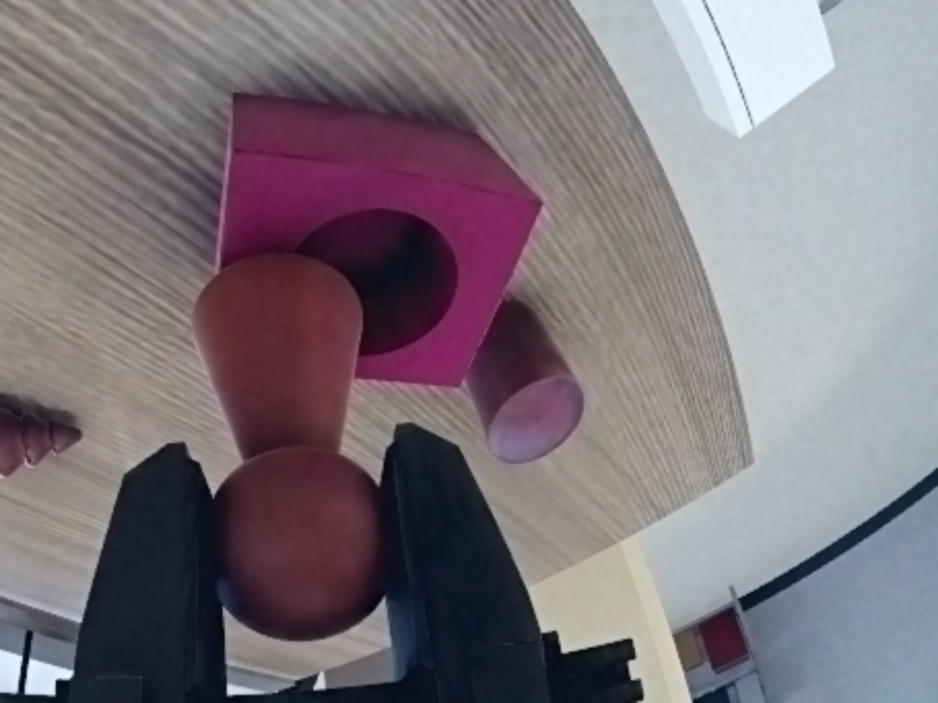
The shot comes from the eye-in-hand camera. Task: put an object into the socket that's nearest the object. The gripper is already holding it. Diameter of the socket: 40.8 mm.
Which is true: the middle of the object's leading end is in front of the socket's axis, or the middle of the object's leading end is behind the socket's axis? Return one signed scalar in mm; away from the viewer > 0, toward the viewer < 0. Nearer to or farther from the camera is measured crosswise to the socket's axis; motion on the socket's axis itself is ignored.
2.7
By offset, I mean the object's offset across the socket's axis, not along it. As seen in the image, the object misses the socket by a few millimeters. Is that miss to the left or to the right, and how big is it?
To the left, 22.7 mm
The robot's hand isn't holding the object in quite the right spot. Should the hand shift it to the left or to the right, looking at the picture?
It should shift it to the right.
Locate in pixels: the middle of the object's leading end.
(277, 323)
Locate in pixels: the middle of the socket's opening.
(371, 288)
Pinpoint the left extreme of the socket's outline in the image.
(283, 305)
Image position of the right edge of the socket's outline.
(458, 274)
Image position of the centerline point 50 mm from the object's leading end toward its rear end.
(294, 510)
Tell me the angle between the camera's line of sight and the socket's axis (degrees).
36.5°
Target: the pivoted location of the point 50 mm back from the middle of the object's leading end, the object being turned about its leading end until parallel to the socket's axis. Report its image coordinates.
(293, 508)
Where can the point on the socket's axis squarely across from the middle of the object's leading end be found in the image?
(373, 295)
